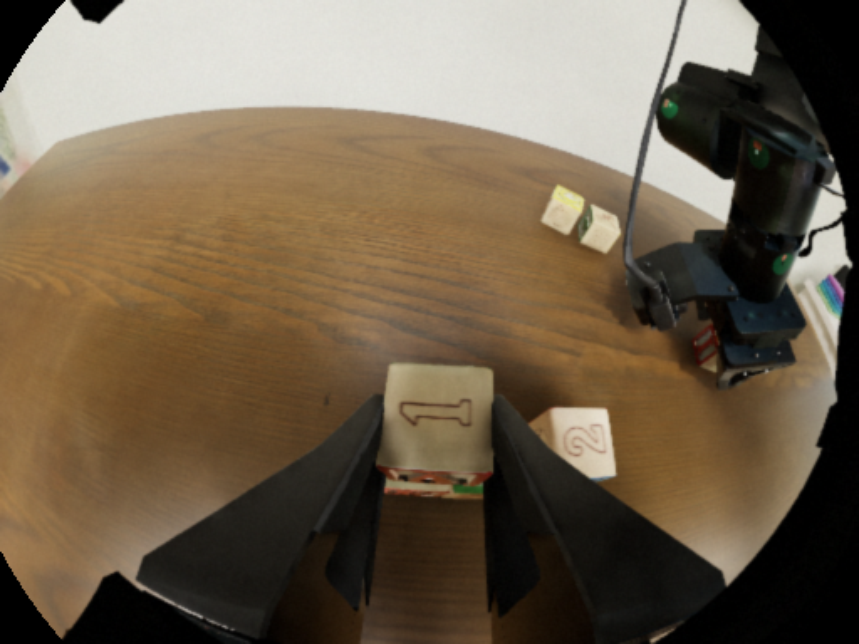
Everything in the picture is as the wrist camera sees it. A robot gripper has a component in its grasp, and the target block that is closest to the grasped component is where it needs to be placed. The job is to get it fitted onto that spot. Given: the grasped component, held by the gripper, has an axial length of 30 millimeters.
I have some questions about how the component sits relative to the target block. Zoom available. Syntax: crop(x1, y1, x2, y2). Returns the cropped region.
crop(350, 380, 520, 550)
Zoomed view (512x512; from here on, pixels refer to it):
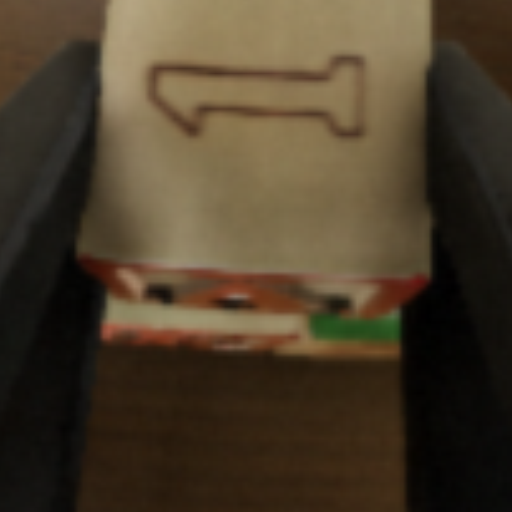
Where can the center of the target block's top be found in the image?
(203, 228)
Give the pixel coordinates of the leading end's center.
(259, 183)
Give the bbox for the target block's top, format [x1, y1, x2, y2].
[91, 117, 306, 338]
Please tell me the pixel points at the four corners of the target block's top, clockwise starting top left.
(109, 117), (306, 134), (301, 338), (91, 324)
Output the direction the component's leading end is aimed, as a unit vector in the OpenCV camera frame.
[0.00, 0.55, 0.83]
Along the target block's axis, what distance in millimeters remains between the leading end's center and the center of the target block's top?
Unclear from nearly end-on: about 18 to 34 mm. A look from the side would help.
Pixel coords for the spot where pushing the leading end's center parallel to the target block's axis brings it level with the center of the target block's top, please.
(219, 231)
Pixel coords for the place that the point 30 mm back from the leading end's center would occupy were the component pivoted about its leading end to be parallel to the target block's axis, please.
(322, 105)
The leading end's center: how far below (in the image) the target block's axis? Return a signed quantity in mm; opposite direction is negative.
+0.3
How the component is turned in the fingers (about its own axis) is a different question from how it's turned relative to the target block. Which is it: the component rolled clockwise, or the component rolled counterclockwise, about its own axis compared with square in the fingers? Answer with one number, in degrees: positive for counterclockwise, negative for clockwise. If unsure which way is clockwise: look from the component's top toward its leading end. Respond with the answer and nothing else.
-1.8
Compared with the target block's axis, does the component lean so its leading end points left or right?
Right
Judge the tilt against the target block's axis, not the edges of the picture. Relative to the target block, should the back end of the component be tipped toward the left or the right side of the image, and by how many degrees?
Toward the right side, 9.6 degrees
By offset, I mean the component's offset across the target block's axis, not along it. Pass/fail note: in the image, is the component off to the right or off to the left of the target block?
Off to the right
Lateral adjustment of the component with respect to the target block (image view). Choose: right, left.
Left
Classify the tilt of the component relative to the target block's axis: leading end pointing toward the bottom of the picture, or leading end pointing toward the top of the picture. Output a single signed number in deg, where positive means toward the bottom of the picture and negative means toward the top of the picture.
+0.1
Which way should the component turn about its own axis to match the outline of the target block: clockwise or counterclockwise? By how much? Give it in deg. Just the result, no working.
Counterclockwise, 1.7°
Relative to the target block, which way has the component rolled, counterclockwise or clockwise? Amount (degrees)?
Clockwise, 1.7°
